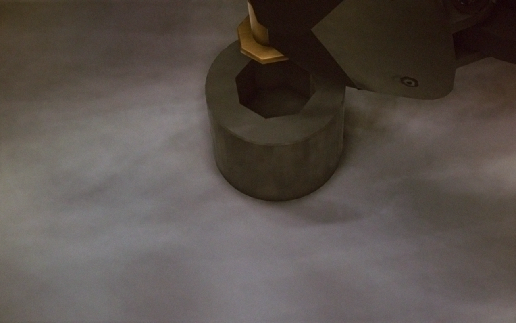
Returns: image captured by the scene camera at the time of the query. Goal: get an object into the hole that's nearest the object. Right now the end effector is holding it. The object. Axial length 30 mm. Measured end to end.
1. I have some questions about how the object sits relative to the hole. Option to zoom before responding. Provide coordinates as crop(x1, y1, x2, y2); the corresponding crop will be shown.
crop(210, 0, 370, 160)
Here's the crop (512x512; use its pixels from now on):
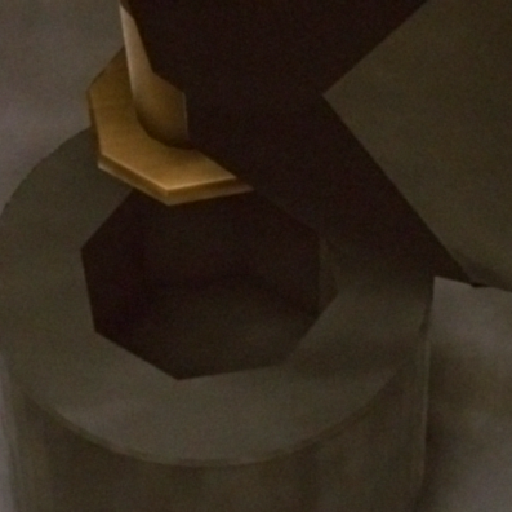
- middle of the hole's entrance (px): (208, 271)
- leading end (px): (194, 118)
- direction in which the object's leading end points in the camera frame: [0.08, 0.49, 0.87]
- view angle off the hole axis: 35 deg
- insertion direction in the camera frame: [0.04, 0.52, 0.86]
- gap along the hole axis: 19.6 mm
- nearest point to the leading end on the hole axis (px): (202, 141)
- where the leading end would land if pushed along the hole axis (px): (200, 249)
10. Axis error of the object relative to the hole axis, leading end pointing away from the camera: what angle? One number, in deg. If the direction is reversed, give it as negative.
1
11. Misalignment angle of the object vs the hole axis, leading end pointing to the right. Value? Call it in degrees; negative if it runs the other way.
3
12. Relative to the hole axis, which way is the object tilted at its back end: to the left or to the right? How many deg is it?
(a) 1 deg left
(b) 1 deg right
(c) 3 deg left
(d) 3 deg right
c
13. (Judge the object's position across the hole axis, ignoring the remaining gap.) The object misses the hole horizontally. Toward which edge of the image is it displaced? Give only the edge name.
left
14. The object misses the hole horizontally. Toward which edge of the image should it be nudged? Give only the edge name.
right
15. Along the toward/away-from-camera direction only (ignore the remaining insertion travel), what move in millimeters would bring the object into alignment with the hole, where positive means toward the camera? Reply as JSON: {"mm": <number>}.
{"mm": 2.5}
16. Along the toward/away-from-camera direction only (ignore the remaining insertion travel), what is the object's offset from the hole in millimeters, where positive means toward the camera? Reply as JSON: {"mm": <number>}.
{"mm": -2.5}
